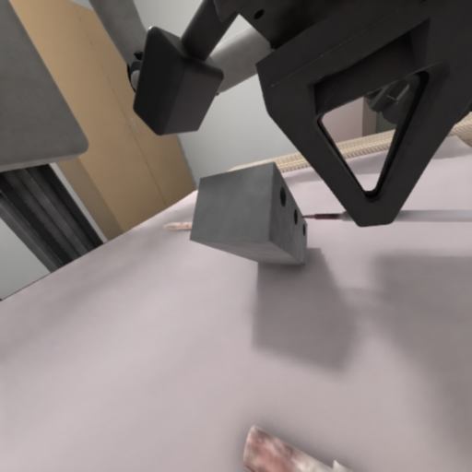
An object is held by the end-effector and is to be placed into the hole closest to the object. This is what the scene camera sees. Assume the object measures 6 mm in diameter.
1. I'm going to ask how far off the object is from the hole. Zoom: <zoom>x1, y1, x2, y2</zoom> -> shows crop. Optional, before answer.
<zoom>270, 160, 370, 260</zoom>
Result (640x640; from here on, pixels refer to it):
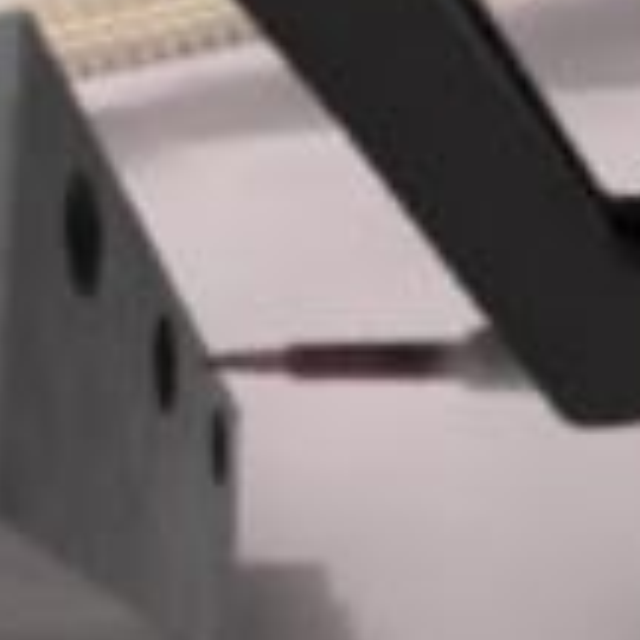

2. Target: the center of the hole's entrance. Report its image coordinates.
(166, 363)

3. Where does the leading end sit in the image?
(200, 361)

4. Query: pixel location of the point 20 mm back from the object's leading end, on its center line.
(433, 360)

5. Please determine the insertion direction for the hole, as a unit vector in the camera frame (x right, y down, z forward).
[-0.86, 0.01, 0.50]

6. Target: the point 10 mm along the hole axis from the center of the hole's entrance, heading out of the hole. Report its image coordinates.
(271, 357)

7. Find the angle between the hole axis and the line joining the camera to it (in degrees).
78°

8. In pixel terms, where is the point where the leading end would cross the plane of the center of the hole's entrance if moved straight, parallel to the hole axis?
(161, 364)

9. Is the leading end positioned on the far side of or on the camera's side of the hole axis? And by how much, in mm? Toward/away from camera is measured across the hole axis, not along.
Can't tell exactly from this view: probably between 8.0 mm to the camera's side and 4.0 mm to the far side. I'd look again from closer, or from another side.

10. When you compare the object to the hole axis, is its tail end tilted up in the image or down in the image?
down
